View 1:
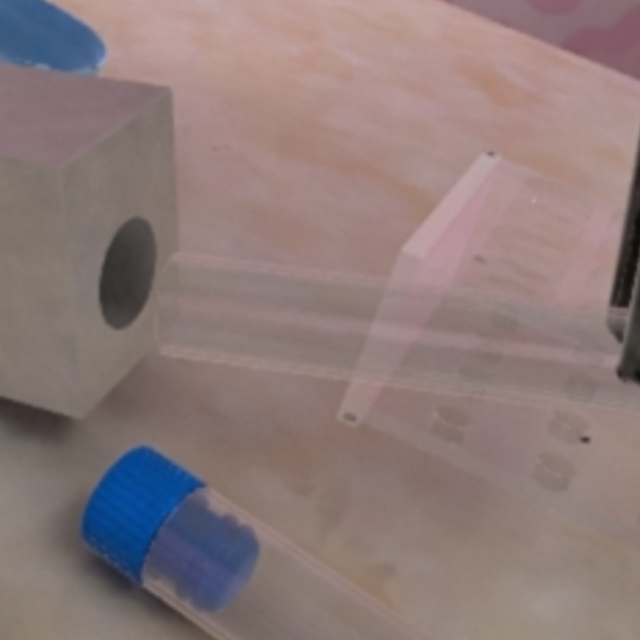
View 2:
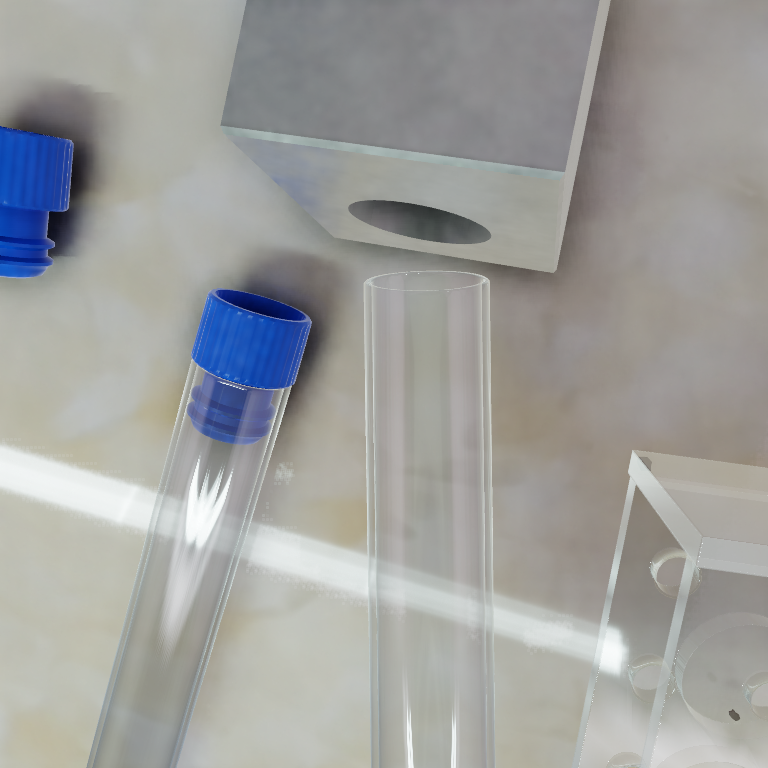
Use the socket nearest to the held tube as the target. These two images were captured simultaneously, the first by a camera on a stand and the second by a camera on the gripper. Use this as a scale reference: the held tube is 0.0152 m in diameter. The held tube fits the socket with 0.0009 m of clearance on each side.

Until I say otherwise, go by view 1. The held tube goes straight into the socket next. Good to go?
No. Tilt the held tube's back end 5° toward the bottom of the picture and 11° nearer to the camera, pivoting on its leading end. Move the held tube 3 mm toward the top of the picture and 4 mm nearer to the camera. Then slide it straight in.
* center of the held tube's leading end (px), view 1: [169, 303]
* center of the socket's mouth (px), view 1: [128, 273]
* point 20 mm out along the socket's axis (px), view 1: [252, 301]
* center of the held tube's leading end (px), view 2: [426, 281]
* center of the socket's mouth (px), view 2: [419, 223]
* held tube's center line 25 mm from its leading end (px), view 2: [429, 488]
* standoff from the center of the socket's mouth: 6 mm
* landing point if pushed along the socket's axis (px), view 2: [435, 234]
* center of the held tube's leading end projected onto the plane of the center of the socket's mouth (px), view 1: [135, 295]
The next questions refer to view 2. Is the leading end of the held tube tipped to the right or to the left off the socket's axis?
left
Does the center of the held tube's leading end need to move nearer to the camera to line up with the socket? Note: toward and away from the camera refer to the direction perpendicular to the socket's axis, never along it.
yes
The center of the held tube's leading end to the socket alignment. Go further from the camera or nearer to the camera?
nearer
